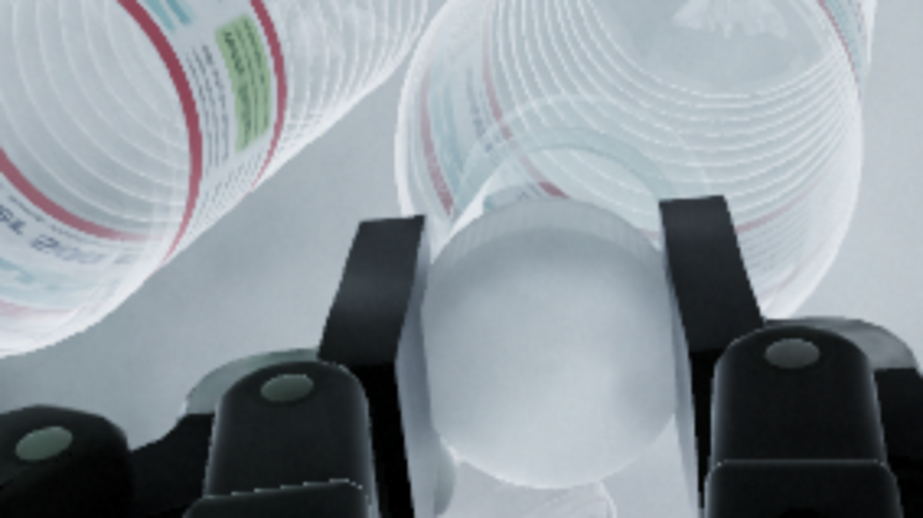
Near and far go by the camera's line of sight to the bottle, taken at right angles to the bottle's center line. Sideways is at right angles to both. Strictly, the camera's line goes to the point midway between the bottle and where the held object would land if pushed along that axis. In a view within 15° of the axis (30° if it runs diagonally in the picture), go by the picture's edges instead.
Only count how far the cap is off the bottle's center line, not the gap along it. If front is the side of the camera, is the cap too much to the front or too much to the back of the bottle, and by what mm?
Too much to the back, 1 mm.
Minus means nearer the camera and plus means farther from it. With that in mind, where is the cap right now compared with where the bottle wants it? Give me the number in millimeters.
+1 mm
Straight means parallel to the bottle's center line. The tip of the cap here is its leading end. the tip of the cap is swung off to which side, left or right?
left
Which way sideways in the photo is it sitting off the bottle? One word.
right
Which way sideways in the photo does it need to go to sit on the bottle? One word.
left
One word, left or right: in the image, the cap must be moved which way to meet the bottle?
left
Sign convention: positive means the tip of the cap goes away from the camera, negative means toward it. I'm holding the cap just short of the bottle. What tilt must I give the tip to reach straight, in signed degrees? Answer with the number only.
-10.3
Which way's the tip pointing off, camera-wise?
Away from the camera.
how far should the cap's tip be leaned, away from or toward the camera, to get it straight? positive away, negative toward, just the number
-10.3°
